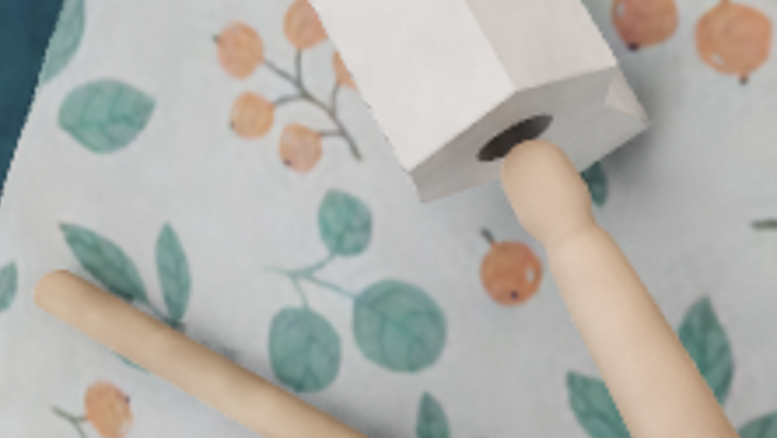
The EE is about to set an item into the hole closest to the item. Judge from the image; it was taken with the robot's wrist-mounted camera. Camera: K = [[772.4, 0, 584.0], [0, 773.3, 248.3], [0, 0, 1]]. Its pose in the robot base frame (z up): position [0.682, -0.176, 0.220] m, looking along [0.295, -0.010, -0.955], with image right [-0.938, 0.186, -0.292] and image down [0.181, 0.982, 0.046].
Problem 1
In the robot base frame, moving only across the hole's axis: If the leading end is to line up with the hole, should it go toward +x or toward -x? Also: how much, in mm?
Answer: 2.4 mm +x
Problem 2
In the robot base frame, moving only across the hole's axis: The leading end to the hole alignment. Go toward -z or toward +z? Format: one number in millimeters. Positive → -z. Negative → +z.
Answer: +7.9
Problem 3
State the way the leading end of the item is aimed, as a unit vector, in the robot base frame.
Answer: [0.39, -0.88, -0.25]
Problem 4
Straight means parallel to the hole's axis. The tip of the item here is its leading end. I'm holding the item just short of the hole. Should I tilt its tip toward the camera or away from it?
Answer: Toward the camera.
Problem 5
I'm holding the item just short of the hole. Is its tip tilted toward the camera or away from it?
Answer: Away from the camera.
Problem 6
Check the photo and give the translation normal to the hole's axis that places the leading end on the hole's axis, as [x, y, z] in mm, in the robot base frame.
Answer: [2.4, 0.9, -7.9]
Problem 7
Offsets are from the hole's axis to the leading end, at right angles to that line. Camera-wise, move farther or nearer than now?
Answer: Farther
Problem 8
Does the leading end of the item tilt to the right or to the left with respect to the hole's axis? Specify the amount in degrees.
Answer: 0 degrees
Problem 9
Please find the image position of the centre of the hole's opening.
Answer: (515, 138)
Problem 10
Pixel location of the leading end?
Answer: (521, 147)
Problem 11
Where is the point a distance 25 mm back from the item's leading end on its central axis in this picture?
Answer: (576, 245)
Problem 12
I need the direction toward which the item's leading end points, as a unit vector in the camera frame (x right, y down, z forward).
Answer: [-0.46, -0.81, 0.37]
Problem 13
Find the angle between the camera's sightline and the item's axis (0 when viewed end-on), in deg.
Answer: 60
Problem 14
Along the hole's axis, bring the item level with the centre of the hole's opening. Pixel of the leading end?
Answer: (510, 128)
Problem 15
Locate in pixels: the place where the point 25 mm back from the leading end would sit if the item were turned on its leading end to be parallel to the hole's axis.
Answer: (581, 251)
